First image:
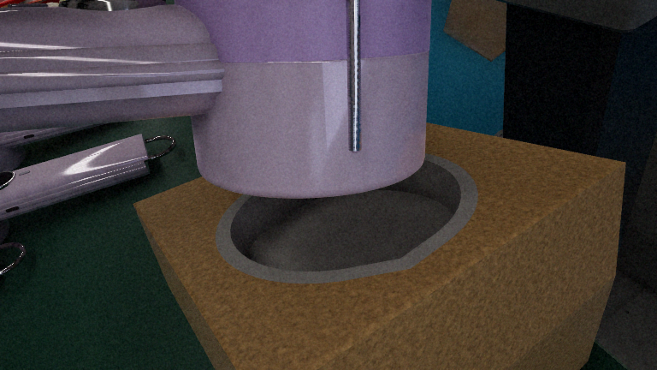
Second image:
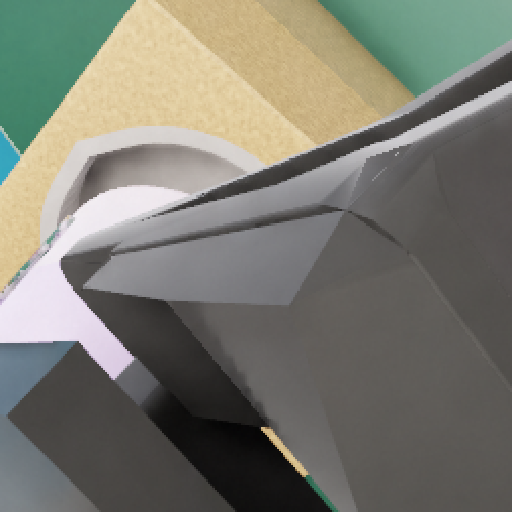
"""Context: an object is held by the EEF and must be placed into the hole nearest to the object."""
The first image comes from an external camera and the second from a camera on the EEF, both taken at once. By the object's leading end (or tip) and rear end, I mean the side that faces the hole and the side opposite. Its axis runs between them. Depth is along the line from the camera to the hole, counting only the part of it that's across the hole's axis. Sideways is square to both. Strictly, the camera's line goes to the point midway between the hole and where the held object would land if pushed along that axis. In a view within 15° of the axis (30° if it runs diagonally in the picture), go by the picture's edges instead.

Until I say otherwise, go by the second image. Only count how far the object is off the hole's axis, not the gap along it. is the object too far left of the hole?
no
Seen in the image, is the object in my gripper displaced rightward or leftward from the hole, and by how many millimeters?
Rightward, 4 mm
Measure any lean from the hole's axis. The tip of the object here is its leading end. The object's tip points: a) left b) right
b
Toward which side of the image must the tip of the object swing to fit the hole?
Left
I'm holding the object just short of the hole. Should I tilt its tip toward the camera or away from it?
Away from the camera.
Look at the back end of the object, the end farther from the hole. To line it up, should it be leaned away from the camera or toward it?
Toward it
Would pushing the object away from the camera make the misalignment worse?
No
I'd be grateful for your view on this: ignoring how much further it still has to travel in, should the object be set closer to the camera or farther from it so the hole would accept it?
farther
